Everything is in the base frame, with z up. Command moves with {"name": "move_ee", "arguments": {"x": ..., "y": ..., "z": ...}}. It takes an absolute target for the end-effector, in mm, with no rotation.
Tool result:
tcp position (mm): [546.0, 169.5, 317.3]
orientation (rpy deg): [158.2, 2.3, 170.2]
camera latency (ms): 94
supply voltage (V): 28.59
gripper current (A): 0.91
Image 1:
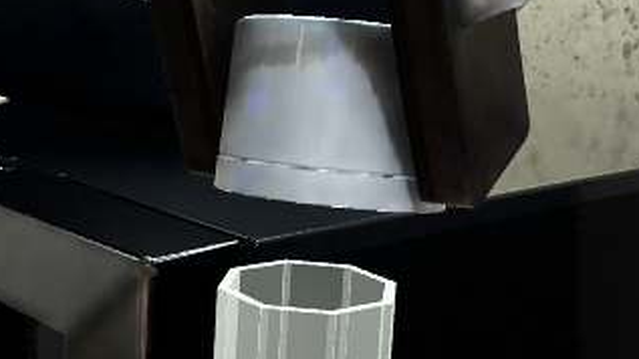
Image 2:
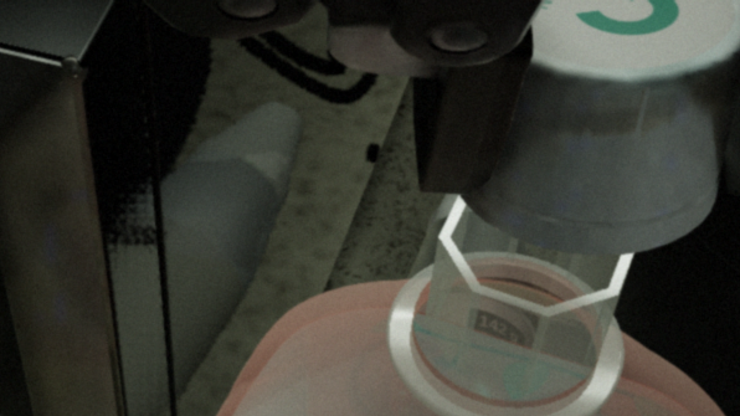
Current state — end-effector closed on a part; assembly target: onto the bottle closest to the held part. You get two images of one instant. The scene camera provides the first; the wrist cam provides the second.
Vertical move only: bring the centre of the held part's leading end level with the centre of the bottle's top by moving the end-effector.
{"name": "move_ee", "arguments": {"x": 546.0, "y": 169.5, "z": 304.6}}

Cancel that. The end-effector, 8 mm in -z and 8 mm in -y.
{"name": "move_ee", "arguments": {"x": 546.0, "y": 161.5, "z": 309.3}}
